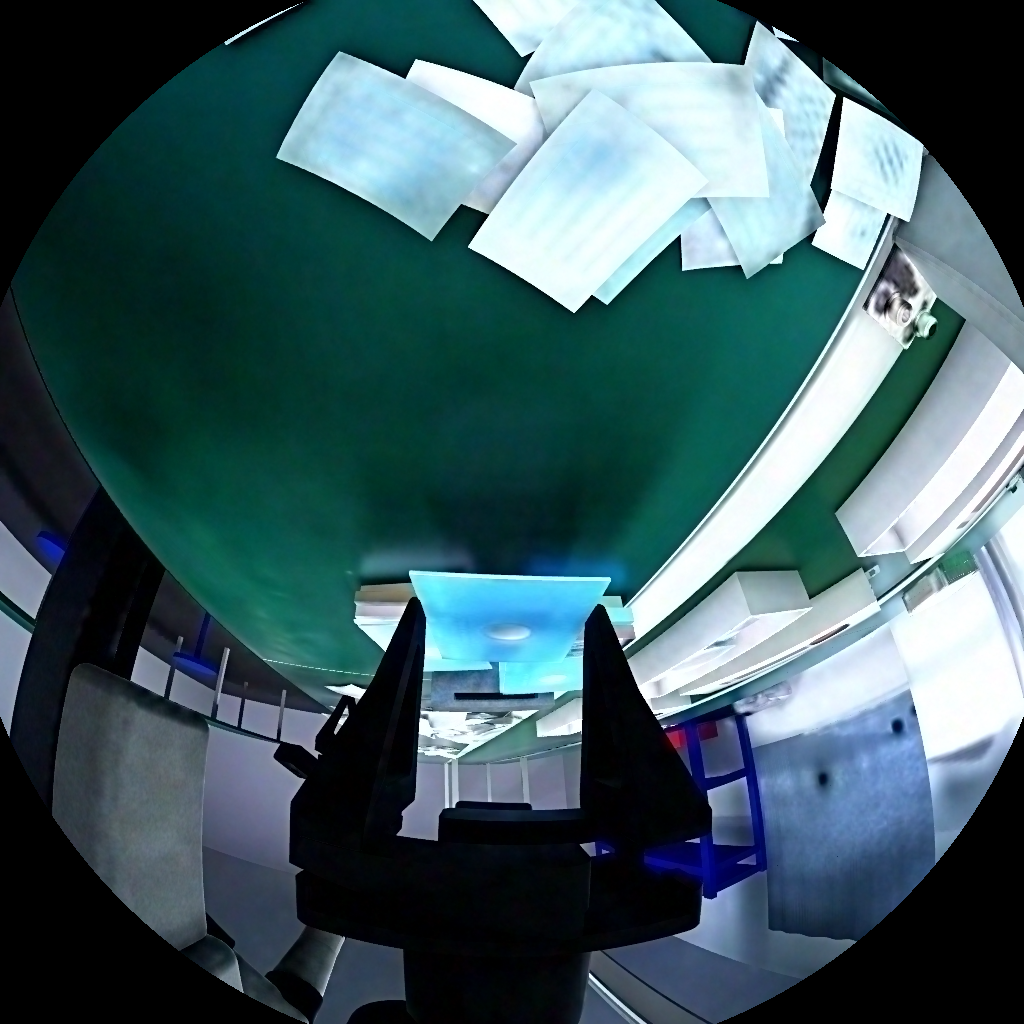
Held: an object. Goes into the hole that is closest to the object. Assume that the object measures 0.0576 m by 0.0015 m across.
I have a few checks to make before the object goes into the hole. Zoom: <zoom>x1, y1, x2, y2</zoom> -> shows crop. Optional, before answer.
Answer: <zoom>360, 540, 590, 770</zoom>
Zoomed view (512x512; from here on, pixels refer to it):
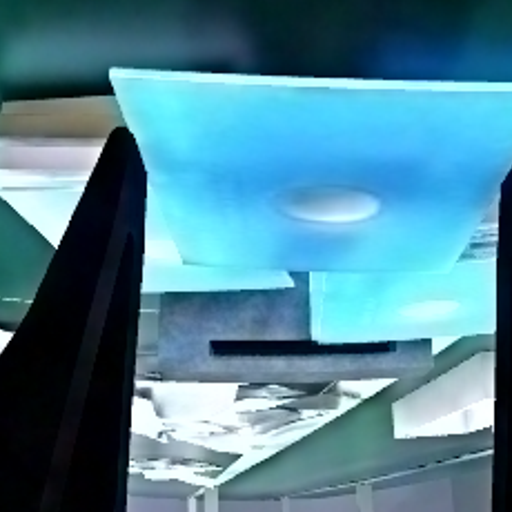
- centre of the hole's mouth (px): (303, 347)
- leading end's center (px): (316, 269)
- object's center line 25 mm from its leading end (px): (320, 234)
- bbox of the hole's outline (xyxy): [208, 336, 397, 355]
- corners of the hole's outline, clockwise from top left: (208, 339), (396, 336), (397, 351), (208, 355)
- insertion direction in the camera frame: [-0.09, 0.63, 0.77]
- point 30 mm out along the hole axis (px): (308, 328)
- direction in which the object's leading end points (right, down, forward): [-0.05, 0.62, 0.79]

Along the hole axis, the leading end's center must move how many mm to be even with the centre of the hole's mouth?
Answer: Can't tell exactly when looking along the axis: roughly 76 to 106 mm. A look from the side would help.
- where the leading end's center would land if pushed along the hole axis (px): (297, 355)

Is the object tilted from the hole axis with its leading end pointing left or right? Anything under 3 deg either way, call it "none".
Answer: none

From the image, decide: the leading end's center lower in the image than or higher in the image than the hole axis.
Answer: lower

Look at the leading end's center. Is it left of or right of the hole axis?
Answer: left

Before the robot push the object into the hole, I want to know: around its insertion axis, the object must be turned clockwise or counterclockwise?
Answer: Counterclockwise

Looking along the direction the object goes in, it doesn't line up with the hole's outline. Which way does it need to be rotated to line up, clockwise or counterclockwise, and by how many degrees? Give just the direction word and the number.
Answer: counterclockwise 4

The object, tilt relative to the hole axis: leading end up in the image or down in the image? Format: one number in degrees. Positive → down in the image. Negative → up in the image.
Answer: -1
